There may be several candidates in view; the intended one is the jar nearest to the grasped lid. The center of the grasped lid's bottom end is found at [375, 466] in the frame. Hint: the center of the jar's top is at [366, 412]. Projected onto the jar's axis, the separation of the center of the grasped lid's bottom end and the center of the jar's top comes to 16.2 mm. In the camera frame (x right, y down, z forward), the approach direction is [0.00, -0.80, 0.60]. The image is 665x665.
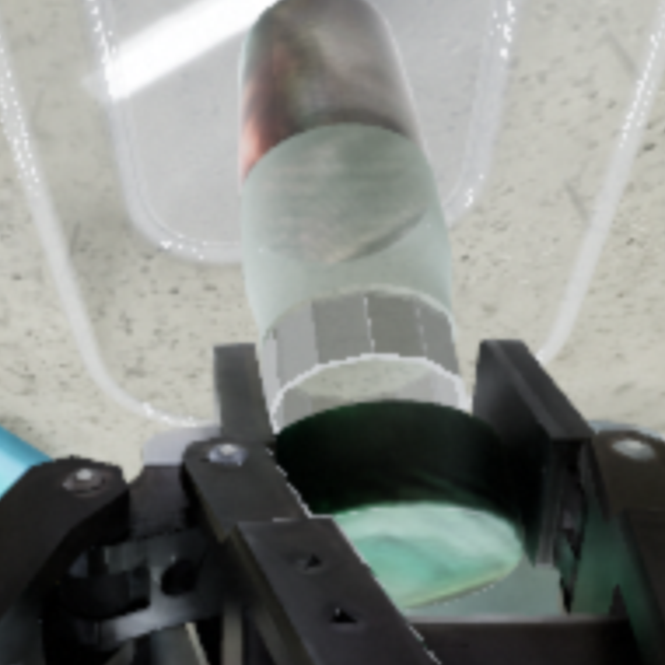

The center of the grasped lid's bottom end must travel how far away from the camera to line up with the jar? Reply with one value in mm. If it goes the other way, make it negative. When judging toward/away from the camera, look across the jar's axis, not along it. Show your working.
Leading end at [375, 466], jar at [366, 412]
Gap along the axis ≈ 16.2 mm
Pushed straight on, it lands at [363, 386]
Its miss has a component of 26.0 px towards the camera
Scale that way ≈ 3.06 px/mm
Offset = 26.0 / 3.06 = 8.5 mm
Answer: +8.5
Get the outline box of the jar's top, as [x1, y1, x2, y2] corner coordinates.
[268, 353, 467, 461]
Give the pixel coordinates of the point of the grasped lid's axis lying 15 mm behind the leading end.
[387, 550]
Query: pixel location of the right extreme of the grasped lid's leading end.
[507, 451]
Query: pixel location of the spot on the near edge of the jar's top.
[357, 355]
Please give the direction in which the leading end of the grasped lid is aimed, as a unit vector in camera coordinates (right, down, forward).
[0.01, -0.80, 0.60]
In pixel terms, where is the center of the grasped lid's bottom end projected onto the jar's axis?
[378, 491]
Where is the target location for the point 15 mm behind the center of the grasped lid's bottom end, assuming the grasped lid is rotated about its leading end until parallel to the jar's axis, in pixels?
[387, 550]
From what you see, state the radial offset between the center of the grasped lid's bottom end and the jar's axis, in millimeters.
8.5 mm
